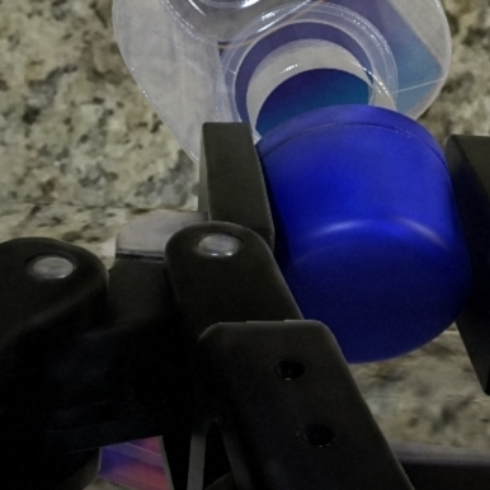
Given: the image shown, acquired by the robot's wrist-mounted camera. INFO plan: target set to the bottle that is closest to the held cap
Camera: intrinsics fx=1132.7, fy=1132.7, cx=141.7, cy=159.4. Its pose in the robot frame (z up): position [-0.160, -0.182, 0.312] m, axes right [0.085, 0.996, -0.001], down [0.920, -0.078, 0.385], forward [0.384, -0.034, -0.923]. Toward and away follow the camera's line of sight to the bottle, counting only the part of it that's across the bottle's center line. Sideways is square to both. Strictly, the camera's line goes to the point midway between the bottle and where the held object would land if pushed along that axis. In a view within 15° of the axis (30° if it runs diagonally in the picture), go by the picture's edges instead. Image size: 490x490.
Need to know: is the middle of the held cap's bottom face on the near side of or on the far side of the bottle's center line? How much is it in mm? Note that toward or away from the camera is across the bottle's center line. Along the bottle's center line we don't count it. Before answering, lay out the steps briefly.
Leading end at (340, 182), bottle at (321, 130)
Gap along the axis ≈ 19.8 mm
Pushed straight on, it lands at (321, 133)
Its miss has a component of 2.9 px to the far side
Scale that way ≈ 5.63 px/mm
Offset = 2.9 / 5.63 = 0.5 mm
So: Far side, 0.5 mm
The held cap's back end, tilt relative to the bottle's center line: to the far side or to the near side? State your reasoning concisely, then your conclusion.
Leading end at (340, 182)
20 mm back along its center line: (358, 285)
If it were straight, that would be at (365, 244)
The difference has a component of 40.3 px to the far side
At about 6.6 px/mm, that's 40.3 / 6.6 = 6.1 mm
Its back end leans asin(6.1 / 20) = 18° that way, so its leading end points to the near side
So: Far side
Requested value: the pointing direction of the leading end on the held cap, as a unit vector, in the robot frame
[-0.34, 0.04, -0.94]
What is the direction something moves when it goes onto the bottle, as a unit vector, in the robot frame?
[0.00, 0.00, -1.00]
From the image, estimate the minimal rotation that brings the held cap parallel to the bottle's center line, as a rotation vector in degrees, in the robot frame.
[-2, -20, 0]
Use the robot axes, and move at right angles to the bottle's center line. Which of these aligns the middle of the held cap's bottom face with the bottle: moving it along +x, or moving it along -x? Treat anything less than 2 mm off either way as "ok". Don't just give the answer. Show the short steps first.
Move right ≈ 0.1 mm, along [-0.32, 0.95, 0.00]
Move to the far side ≈ -0.5 mm, along [0.95, 0.32, 0.00]
x: 0.1 × -0.32 + -0.5 × 0.95 = -0.5 mm
So: ok
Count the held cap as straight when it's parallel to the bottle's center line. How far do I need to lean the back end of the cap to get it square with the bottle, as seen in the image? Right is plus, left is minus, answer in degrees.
8°
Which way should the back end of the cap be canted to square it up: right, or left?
It should be canted right.
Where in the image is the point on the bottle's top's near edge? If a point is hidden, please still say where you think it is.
(293, 62)
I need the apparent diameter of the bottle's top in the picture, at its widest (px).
156 px
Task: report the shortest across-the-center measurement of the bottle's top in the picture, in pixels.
141 px
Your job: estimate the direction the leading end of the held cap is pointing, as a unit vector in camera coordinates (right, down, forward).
[0.01, -0.67, 0.74]
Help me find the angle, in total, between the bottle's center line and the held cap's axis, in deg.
20°
